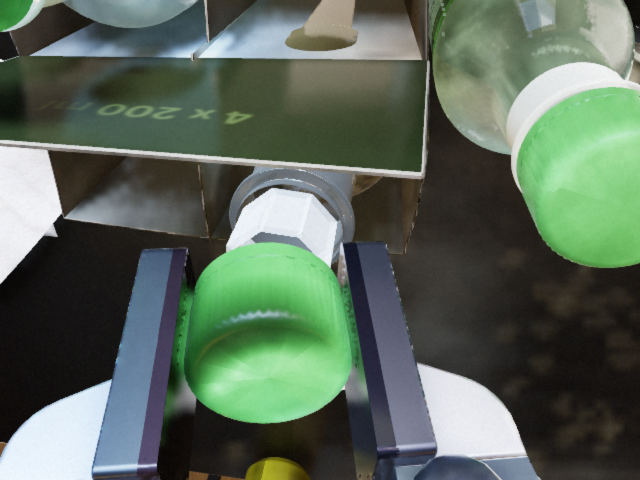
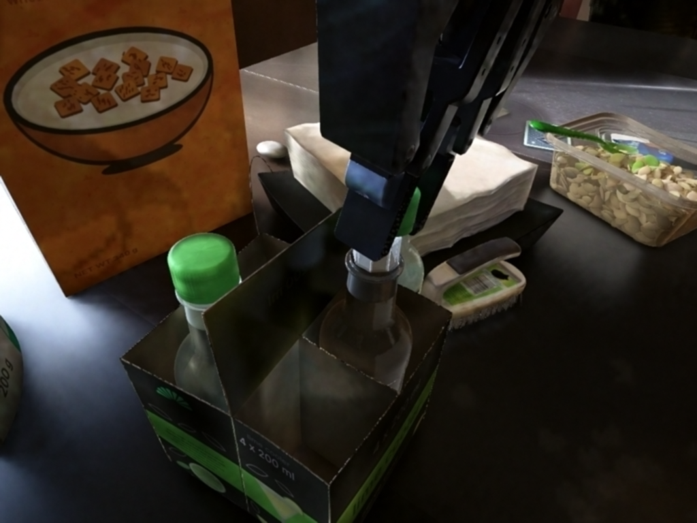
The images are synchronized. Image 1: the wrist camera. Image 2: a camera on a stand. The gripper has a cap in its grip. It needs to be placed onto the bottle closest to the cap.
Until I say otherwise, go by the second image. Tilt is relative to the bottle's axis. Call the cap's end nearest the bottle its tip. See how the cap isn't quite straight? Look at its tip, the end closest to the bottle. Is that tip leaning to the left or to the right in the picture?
Left
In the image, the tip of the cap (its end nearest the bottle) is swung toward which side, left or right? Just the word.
left
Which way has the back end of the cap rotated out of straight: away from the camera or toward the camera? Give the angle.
Away from the camera, 11°
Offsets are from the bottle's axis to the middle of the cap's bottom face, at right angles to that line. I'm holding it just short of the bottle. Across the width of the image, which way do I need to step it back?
To the left.
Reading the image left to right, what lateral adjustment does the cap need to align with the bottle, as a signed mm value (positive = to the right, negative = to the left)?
-1.3 mm
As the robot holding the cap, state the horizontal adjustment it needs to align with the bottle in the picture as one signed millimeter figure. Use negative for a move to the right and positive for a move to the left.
+1.3 mm
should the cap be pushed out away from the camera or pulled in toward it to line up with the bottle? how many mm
pushed out away from the camera, 1.0 mm
